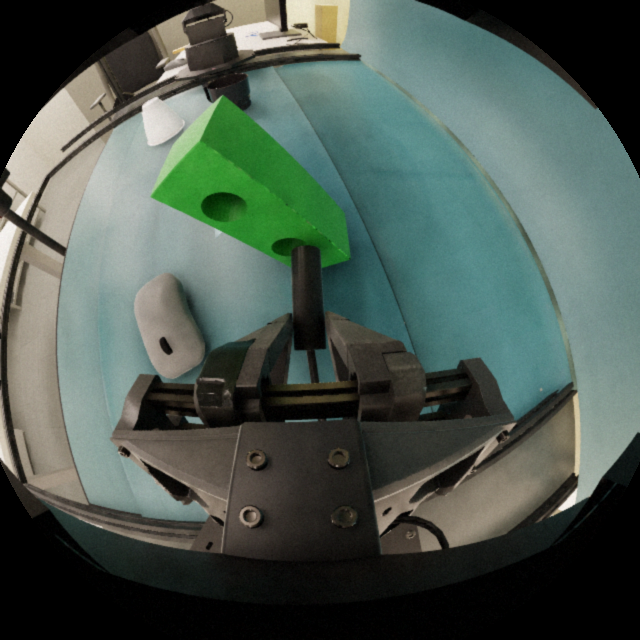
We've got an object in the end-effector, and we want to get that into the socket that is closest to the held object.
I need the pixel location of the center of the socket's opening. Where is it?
(289, 247)

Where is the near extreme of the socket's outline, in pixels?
(288, 237)

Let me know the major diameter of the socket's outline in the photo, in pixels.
37

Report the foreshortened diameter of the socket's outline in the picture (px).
18

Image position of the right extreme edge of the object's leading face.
(320, 250)

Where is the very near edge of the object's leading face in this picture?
(306, 244)

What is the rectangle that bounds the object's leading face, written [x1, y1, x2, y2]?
[290, 244, 320, 256]

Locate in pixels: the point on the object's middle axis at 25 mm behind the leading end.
(307, 283)

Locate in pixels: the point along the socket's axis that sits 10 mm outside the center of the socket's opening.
(289, 259)

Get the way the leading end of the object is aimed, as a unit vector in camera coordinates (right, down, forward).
[-0.06, -0.99, 0.13]

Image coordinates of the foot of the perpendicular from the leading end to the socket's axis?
(289, 252)

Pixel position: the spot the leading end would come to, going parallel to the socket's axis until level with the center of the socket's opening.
(305, 246)

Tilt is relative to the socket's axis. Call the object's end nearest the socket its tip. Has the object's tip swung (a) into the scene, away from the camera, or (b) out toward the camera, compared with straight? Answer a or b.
b

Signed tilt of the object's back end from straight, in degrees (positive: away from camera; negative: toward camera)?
+5°

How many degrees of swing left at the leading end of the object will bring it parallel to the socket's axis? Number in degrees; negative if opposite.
0
